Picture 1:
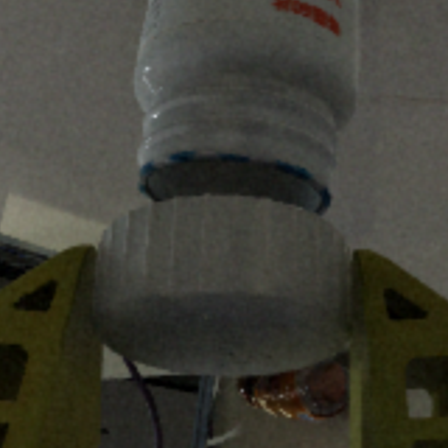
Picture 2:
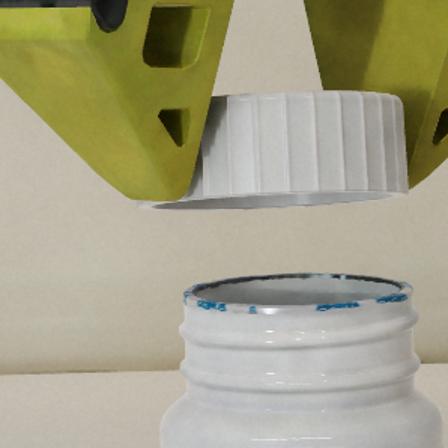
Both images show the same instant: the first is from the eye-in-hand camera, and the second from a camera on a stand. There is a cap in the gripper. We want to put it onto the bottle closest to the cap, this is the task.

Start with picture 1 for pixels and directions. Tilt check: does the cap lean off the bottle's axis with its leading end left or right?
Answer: left
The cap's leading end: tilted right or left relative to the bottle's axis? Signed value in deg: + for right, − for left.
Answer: -4.5
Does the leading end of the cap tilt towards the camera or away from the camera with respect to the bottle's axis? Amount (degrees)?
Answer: 9.2° away
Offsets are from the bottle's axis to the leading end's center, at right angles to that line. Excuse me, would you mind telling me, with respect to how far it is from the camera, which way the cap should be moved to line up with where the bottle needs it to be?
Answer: Farther from the camera
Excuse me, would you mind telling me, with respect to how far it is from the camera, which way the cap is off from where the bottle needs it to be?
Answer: Too near the camera
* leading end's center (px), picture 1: (224, 256)
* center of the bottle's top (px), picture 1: (233, 198)
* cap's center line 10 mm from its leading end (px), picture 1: (222, 311)
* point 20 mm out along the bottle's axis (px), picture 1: (220, 305)
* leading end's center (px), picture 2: (272, 201)
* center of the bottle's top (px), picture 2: (298, 288)
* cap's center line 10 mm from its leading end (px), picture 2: (269, 137)
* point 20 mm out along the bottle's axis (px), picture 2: (295, 159)
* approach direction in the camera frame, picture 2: [0.03, 0.99, 0.11]
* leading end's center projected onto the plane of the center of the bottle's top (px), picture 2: (274, 284)
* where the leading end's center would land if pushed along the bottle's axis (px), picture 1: (232, 185)
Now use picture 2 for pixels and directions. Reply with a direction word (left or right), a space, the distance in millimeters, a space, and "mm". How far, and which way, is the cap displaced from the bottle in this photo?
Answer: left 3.6 mm
